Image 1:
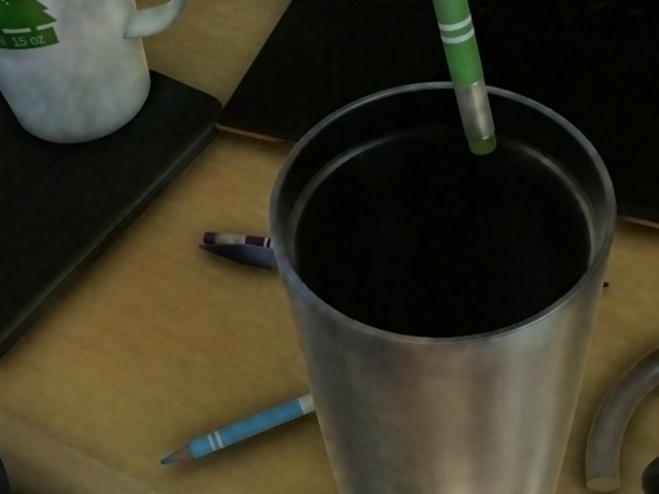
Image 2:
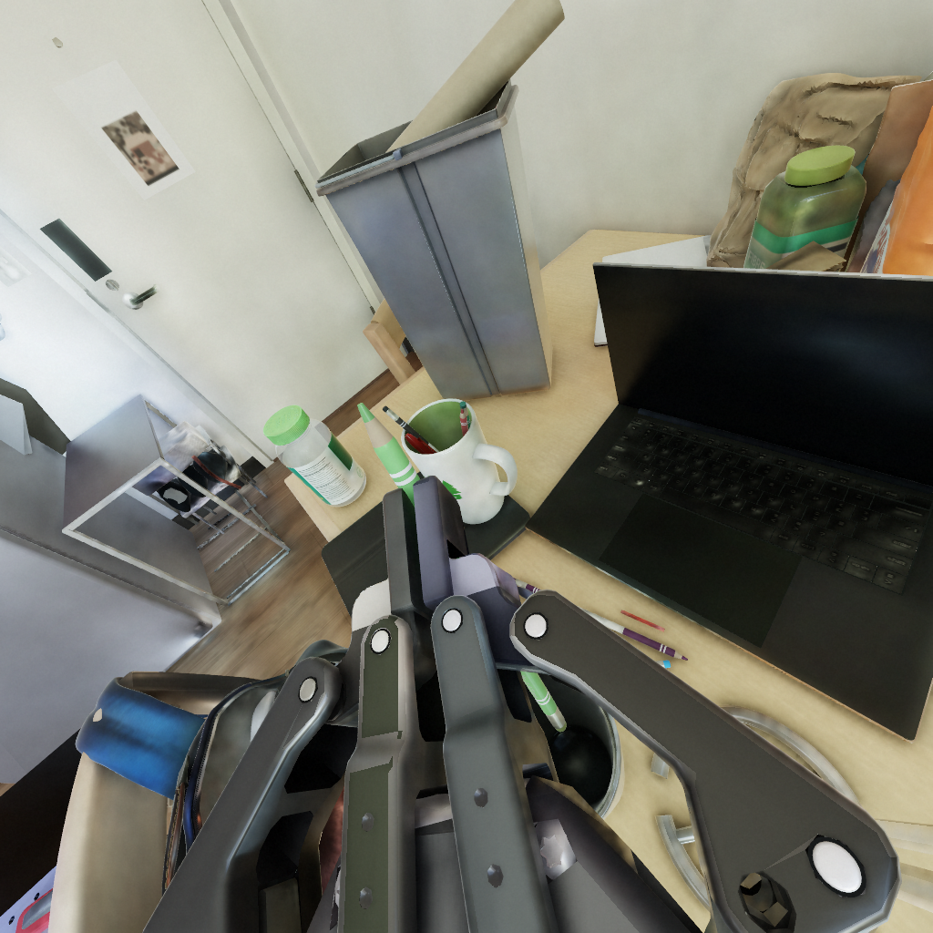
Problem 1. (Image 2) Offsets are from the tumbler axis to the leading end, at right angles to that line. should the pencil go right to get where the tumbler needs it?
no
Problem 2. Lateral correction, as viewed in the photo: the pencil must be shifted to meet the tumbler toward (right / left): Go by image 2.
Left
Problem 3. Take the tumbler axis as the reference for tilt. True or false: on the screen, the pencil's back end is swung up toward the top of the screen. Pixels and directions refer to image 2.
True
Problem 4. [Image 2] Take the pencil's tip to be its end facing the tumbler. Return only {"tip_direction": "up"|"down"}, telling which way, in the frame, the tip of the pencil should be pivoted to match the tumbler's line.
{"tip_direction": "up"}
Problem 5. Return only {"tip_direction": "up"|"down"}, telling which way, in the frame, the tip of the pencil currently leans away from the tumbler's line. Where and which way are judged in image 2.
{"tip_direction": "down"}
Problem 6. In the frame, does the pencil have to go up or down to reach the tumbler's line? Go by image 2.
It has to go down in the frame.
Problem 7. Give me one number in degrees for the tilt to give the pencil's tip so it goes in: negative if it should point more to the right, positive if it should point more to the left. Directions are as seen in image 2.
+5°
